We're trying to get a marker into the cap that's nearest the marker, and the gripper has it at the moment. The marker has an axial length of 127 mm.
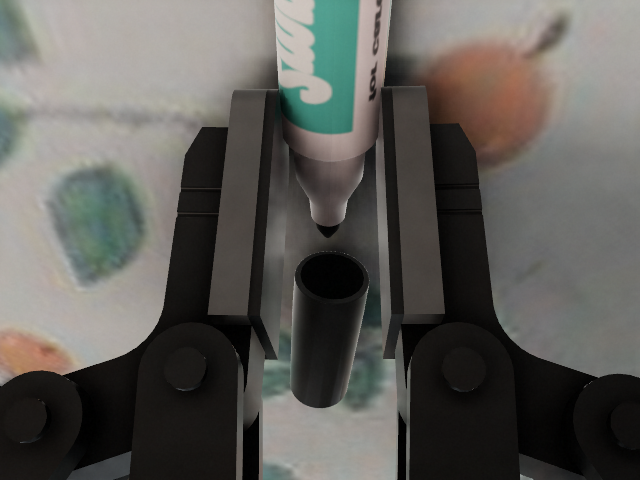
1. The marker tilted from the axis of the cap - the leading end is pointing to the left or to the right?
right
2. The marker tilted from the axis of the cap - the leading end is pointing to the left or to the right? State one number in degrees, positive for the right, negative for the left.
+3.3
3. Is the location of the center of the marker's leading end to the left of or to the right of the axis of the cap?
left
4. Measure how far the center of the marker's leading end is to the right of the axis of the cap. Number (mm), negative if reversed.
-2
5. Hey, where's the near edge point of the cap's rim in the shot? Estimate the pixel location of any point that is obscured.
[329, 299]
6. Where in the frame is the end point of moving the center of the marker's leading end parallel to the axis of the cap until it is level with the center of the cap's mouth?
[324, 266]
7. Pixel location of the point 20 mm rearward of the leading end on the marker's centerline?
[329, 158]
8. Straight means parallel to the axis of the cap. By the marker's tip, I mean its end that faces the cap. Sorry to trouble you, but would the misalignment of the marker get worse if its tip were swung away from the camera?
Yes
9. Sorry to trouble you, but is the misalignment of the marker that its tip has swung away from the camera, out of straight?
Yes
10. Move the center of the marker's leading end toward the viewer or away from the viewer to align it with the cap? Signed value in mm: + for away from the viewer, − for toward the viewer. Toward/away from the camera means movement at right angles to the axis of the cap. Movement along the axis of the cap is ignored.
-2
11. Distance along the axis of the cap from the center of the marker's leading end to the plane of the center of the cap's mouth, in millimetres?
9 mm
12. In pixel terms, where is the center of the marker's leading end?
[327, 234]
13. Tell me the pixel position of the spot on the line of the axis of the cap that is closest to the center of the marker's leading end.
[336, 244]
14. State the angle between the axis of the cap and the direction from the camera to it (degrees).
45.1
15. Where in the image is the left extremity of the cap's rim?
[300, 272]
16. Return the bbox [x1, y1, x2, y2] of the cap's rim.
[300, 254, 363, 299]
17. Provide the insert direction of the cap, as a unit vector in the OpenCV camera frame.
[-0.08, 0.74, 0.67]
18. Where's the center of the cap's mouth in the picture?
[332, 275]
